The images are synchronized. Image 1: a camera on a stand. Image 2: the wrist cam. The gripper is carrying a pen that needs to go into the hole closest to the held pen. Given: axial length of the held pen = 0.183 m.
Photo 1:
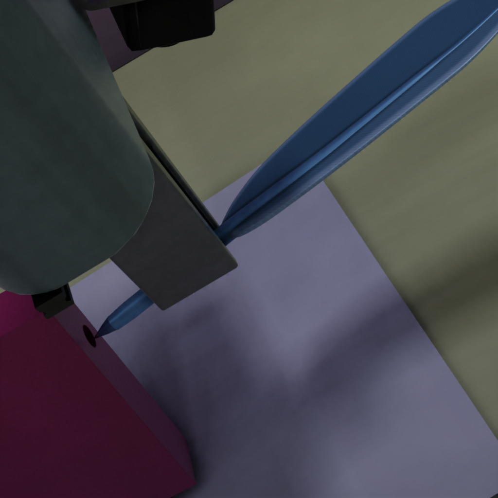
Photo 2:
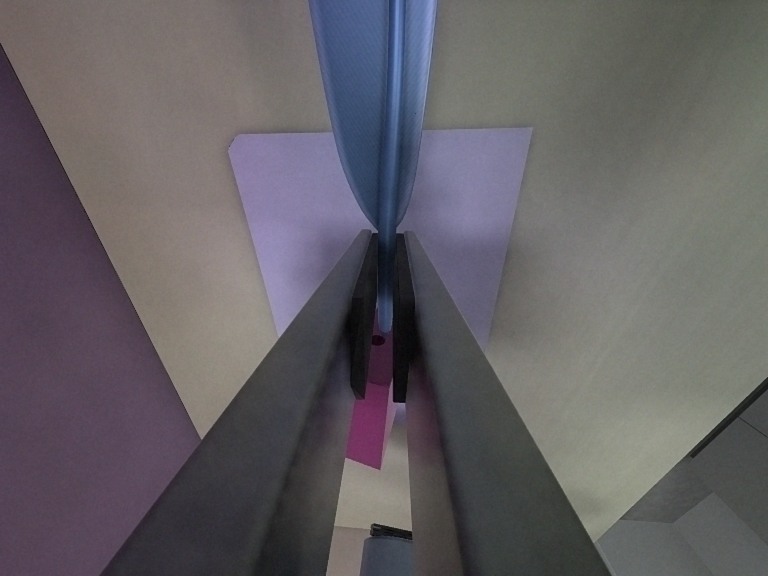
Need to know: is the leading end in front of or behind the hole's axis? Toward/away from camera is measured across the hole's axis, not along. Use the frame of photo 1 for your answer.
in front
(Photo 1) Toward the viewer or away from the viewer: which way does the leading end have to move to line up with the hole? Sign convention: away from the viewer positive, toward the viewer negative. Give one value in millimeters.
4.6
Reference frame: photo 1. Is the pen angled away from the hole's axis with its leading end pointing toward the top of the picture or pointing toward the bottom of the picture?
down
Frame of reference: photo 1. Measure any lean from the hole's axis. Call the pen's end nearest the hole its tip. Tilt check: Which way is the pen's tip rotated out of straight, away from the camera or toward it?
The tip is rotated 7° away from the camera.
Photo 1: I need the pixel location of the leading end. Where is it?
[94, 338]
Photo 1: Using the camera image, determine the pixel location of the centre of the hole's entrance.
[89, 336]
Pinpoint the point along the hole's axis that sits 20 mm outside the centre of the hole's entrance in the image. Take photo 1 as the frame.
[138, 309]
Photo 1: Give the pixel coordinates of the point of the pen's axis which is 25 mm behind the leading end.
[147, 295]
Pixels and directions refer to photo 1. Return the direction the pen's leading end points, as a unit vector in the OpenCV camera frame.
[-0.76, 0.61, 0.22]
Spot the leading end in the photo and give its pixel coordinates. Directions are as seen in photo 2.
[384, 340]
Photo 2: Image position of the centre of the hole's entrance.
[376, 340]
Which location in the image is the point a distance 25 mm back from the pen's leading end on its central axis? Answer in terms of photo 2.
[384, 303]
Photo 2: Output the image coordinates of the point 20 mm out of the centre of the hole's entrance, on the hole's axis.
[379, 307]
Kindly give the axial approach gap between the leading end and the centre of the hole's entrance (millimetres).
2.6
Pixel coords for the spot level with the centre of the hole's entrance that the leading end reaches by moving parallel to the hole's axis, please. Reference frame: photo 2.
[384, 343]
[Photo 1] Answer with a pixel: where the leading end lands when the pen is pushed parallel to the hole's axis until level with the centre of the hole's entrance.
[88, 341]
